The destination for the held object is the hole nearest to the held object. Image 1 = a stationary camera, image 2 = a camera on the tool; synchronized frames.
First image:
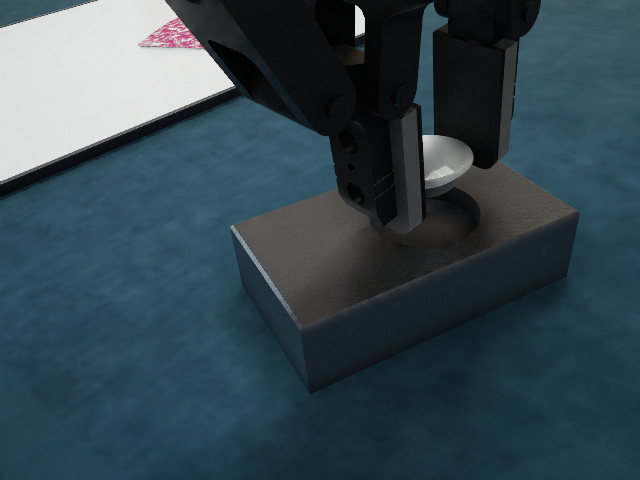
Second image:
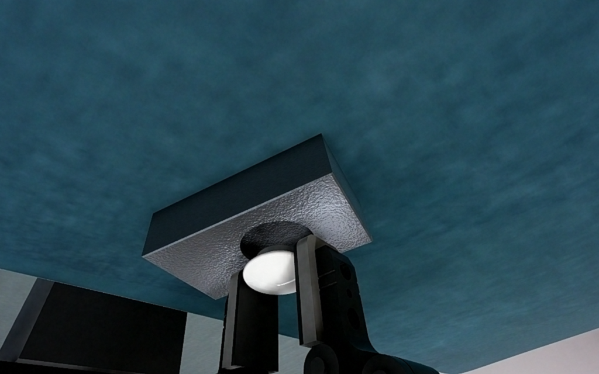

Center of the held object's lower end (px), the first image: (422, 181)
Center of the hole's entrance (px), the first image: (423, 212)
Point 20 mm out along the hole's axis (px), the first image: (424, 152)
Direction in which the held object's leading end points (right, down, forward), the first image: [0.15, 0.82, 0.56]
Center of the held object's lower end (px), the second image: (279, 259)
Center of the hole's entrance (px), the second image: (278, 244)
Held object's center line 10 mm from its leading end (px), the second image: (279, 280)
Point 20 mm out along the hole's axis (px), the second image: (281, 286)
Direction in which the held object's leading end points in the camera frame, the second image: [-0.06, -0.66, 0.75]
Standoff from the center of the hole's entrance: 9.1 mm
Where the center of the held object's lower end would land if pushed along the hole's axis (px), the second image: (277, 241)
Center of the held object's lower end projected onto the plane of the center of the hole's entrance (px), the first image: (422, 207)

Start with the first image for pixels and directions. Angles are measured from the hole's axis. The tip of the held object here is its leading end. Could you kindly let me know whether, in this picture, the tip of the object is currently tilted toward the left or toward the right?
The tip is tilted toward the right.

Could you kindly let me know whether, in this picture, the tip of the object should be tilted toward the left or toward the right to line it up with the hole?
The tip should be tilted toward the left.

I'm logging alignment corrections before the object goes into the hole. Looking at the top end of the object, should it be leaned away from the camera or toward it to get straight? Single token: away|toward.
toward

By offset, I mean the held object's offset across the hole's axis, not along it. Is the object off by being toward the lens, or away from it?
Away from the lens, 2.6 mm.

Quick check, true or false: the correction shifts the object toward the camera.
True

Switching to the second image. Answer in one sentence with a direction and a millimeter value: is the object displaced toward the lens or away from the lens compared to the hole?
It is displaced 2.6 mm toward the lens.

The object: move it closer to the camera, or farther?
Farther

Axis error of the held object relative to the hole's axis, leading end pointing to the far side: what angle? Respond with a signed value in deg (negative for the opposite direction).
+3

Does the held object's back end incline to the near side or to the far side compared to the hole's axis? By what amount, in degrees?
3° to the near side
